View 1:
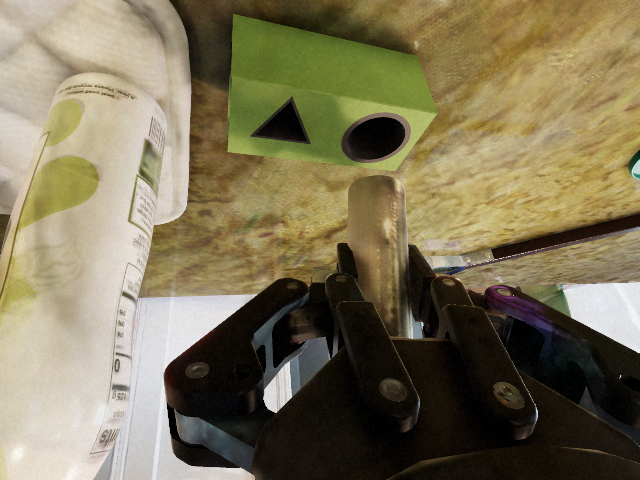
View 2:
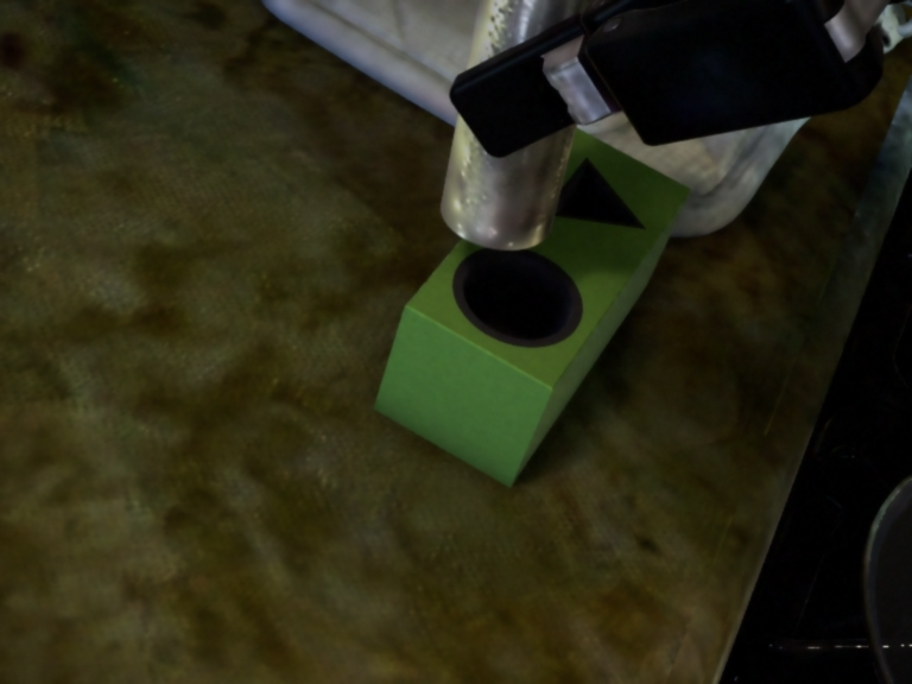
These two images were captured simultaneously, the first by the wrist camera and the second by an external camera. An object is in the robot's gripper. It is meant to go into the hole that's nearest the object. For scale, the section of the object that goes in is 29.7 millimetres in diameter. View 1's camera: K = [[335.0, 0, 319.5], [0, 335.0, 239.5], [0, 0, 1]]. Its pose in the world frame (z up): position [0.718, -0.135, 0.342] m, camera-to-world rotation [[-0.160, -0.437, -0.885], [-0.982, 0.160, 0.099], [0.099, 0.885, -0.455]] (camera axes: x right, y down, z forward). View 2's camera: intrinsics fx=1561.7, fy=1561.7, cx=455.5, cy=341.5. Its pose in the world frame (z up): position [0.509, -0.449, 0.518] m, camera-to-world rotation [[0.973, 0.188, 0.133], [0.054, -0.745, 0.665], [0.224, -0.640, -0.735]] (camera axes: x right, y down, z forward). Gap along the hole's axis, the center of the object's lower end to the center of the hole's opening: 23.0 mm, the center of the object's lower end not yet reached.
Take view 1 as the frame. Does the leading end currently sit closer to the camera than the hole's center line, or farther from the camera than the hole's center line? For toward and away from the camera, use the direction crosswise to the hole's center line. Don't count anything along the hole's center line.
farther
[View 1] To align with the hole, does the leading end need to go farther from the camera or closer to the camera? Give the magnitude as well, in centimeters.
1.16 cm closer
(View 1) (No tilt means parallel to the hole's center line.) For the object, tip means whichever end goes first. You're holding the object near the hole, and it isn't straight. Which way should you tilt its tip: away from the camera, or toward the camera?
away
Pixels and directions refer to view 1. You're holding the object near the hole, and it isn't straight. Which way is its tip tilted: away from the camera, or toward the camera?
toward
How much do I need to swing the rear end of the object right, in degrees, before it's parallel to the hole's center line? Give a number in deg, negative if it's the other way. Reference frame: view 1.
9.4
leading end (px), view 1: (376, 189)
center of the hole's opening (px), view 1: (375, 140)
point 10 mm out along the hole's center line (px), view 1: (379, 154)
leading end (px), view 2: (495, 217)
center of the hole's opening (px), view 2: (518, 295)
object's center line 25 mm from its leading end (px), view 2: (513, 137)
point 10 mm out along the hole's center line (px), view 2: (527, 270)
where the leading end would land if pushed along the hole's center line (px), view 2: (475, 276)
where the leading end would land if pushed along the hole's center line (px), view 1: (369, 156)
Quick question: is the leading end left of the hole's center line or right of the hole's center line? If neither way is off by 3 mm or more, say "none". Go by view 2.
left
